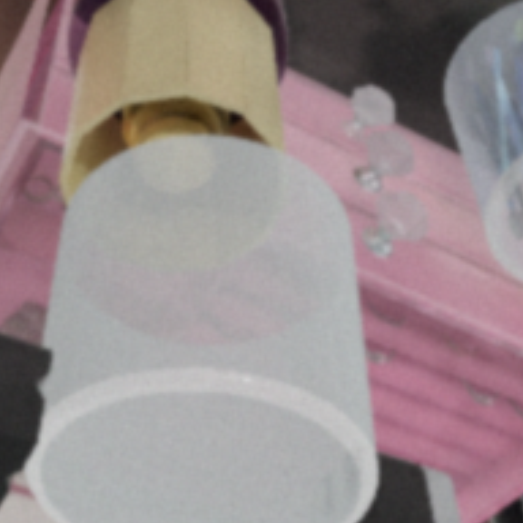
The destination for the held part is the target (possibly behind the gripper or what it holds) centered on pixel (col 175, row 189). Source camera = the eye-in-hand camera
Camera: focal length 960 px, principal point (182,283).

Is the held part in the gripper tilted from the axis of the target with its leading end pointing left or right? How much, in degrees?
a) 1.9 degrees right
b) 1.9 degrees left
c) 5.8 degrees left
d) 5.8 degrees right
a
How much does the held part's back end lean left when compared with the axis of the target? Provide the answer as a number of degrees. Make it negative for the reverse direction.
1.9
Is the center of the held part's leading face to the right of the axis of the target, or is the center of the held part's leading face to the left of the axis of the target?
Right
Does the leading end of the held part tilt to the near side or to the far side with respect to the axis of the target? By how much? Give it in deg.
2.7 degrees to the near side
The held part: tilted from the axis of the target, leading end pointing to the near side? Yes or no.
Yes
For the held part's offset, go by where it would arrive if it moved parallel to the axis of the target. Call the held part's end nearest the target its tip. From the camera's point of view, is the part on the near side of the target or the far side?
The near side.
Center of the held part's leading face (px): (205,250)
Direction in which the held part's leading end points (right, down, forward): [0.05, -0.72, 0.69]
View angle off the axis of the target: 38.1 degrees
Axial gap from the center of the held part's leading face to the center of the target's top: 20.3 mm
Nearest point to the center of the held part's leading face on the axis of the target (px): (173,263)
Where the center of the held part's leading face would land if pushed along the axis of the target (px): (205,176)
